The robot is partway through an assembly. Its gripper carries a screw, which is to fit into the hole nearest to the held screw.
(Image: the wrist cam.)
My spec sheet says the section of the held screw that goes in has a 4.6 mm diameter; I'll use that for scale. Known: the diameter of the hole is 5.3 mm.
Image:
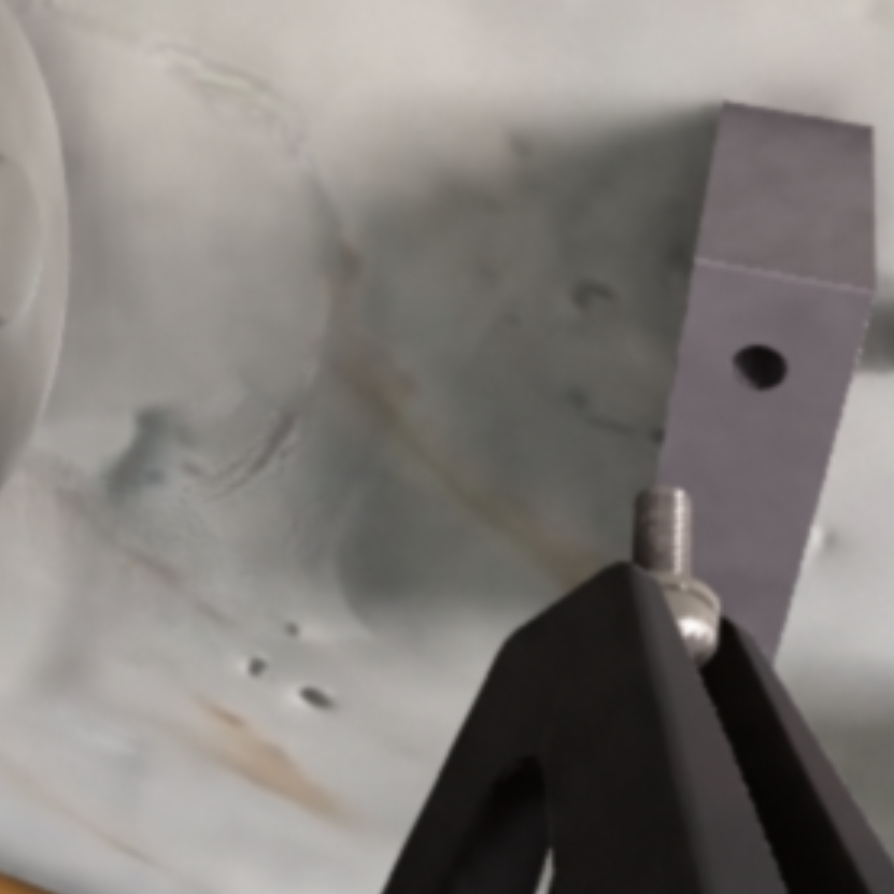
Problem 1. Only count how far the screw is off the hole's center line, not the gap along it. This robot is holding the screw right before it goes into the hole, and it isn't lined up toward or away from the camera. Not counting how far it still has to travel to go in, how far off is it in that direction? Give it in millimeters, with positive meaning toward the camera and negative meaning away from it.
+1.4 mm
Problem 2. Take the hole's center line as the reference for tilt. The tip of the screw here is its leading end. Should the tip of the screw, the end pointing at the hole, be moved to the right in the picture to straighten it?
Yes
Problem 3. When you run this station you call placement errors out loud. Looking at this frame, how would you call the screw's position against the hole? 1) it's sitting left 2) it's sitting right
1
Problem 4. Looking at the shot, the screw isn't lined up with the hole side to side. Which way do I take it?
Right
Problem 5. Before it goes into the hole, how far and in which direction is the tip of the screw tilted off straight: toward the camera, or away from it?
7° toward the camera
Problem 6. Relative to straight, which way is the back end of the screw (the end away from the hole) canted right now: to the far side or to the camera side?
Far side
